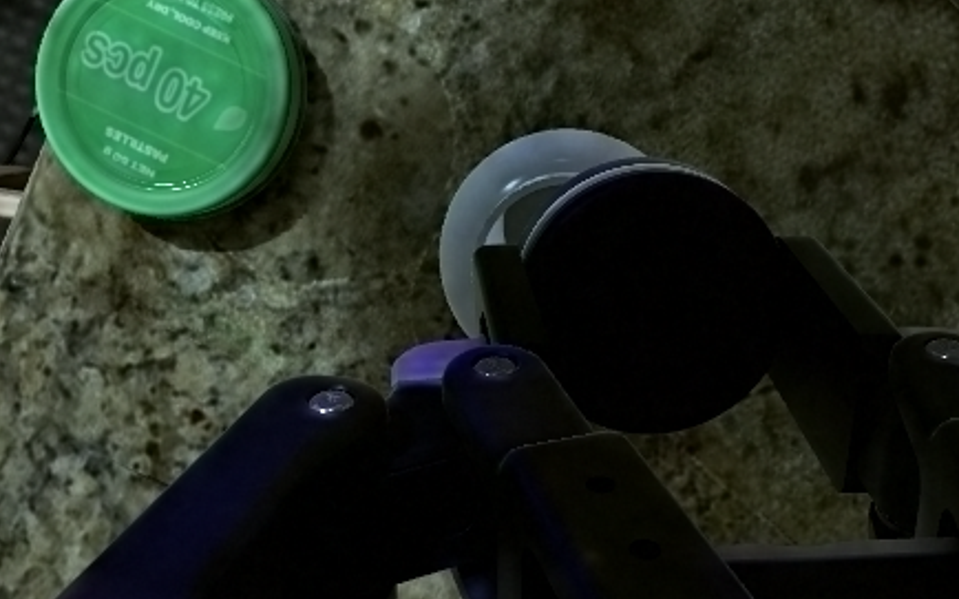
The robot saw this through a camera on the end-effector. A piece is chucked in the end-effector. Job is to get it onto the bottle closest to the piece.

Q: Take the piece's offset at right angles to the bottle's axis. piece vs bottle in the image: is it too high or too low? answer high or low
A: high
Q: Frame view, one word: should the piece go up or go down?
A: down
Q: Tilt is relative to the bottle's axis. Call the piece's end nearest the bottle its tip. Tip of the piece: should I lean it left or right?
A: Right.
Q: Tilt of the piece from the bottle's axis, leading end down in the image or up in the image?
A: Up
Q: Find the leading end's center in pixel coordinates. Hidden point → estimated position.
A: (637, 282)
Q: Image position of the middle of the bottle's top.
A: (567, 271)
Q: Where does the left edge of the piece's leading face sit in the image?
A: (509, 285)
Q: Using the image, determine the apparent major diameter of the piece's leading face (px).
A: 257
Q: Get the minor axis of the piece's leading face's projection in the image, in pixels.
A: 241
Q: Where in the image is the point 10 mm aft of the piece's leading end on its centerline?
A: (650, 301)
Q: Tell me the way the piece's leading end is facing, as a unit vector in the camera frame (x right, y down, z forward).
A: [-0.03, -0.23, 0.97]
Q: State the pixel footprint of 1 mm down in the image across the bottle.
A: 5.6
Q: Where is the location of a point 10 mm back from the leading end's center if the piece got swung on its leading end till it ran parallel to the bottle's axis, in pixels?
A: (642, 291)
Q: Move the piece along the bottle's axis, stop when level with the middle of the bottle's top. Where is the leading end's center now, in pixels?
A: (628, 266)
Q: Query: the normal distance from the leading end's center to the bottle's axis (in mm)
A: 10.6
